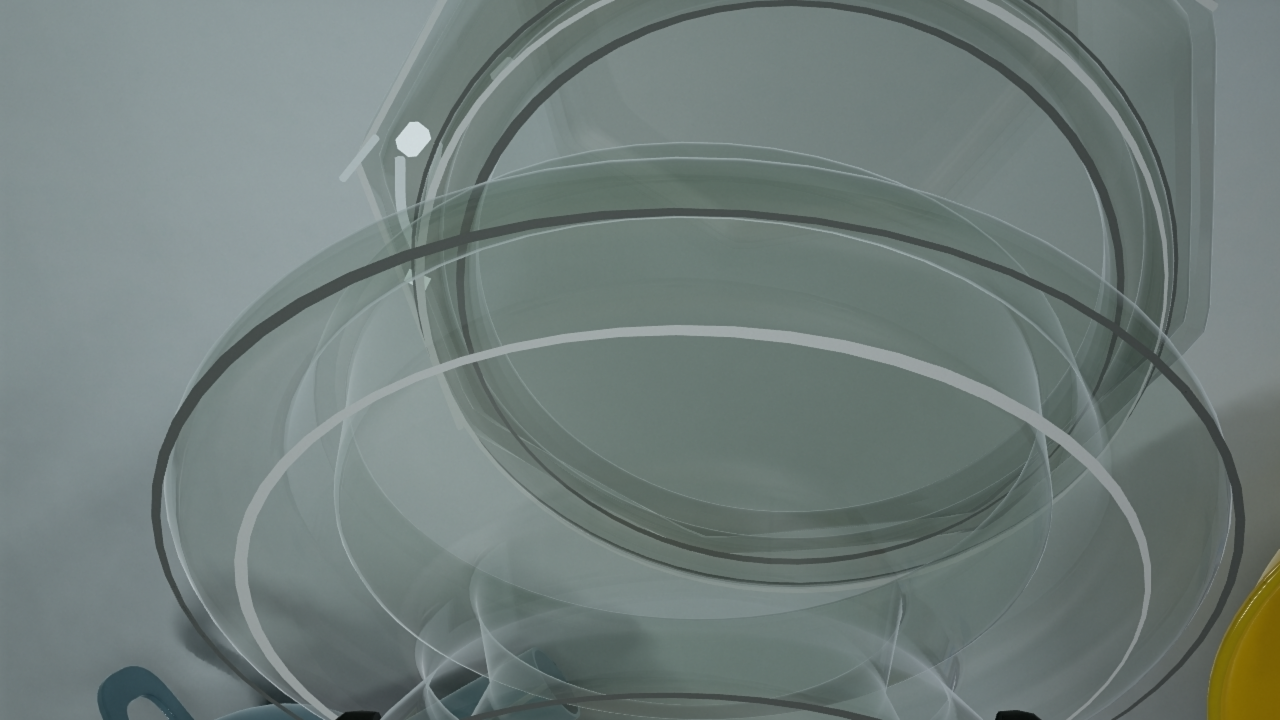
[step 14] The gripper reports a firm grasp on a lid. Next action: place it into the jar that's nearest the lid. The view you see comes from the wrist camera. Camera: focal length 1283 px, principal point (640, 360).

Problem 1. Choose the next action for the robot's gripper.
Swing the lid's tail end 4° left and 12° towards the camera, pivoting on its leading end. Shift the lid 9 mm right and 6 mm away from the camera. Then push it straight in.
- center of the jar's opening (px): (782, 324)
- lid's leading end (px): (690, 431)
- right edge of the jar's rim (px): (1117, 351)
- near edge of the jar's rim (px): (815, 4)
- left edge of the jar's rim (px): (461, 299)
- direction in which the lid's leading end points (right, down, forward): [0.04, -0.73, 0.68]
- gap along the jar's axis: 31 mm
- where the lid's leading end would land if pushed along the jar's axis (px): (710, 277)
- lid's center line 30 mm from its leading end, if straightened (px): (662, 647)
